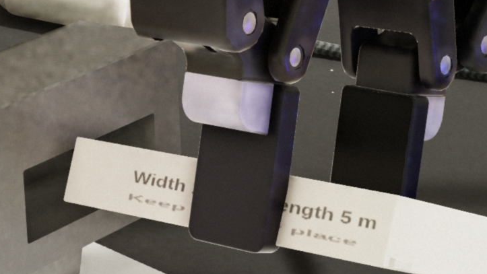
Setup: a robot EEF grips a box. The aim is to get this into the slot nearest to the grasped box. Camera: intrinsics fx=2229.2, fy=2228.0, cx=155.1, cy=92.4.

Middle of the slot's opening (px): [92, 176]
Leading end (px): [133, 182]
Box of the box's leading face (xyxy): [62, 136, 199, 225]
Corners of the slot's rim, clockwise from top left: [22, 171], [153, 112], [157, 181], [27, 244]
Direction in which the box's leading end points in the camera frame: [-0.76, -0.12, 0.64]
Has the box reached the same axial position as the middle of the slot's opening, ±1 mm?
No
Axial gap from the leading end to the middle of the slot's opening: 6.1 mm
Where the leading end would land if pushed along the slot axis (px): [113, 178]
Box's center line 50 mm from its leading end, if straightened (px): [301, 216]
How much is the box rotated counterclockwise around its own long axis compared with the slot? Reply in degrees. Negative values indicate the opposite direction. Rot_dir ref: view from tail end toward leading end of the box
-24.3
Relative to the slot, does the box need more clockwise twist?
No.
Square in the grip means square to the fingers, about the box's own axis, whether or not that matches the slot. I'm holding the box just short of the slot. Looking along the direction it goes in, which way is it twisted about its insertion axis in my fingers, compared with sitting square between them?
Clockwise
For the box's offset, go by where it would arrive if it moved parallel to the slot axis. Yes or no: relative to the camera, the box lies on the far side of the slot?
Yes
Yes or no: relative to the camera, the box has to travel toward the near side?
Yes
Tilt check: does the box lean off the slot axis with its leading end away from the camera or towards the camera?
Away
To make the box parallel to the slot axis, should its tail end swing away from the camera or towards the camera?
Away
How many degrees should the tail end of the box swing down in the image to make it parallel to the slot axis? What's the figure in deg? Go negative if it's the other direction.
0.2
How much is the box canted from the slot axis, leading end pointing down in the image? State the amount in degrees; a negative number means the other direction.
0.2
